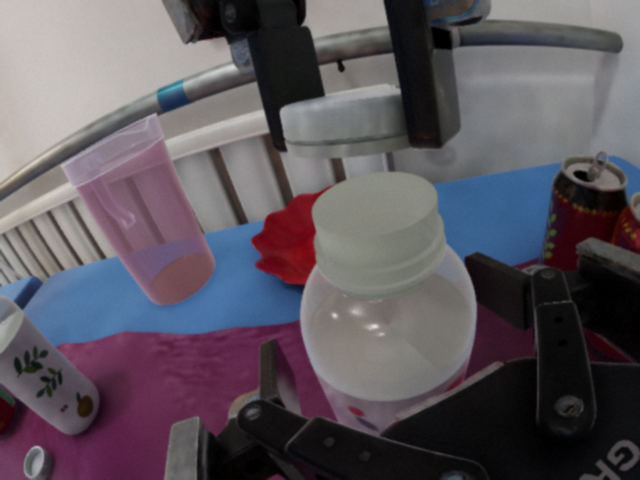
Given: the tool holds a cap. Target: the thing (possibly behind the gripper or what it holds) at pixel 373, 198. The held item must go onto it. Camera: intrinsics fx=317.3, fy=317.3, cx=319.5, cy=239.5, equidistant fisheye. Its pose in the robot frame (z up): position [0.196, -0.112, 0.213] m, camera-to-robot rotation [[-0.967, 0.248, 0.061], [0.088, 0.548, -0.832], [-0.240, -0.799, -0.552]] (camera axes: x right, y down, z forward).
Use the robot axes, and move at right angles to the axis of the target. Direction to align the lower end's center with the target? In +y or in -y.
+y
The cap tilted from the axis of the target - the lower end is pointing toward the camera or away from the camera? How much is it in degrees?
Toward, 6°
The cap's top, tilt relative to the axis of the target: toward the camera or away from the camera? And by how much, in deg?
Away, 6°
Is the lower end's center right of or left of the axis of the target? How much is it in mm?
Left, 0.5 mm
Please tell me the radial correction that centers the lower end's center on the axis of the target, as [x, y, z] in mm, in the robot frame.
[0.4, 5.9, 0.0]
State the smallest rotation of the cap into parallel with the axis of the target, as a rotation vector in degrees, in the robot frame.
[-6, 5, 0]
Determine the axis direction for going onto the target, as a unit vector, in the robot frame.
[0.00, 0.00, -1.00]
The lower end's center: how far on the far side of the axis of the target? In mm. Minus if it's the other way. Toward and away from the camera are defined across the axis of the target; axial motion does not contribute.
5.9
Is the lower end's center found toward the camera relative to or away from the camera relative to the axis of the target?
Away
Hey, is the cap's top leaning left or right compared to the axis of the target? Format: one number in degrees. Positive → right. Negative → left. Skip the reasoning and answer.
4
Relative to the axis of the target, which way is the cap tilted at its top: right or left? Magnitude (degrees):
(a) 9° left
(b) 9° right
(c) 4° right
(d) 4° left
c
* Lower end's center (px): [359, 138]
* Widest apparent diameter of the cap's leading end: 147 px
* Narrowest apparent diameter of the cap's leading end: 29 px
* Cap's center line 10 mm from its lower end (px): [354, 102]
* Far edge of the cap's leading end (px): [357, 127]
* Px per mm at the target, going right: 3.6
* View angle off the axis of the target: 62°
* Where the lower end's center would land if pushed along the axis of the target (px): [369, 189]
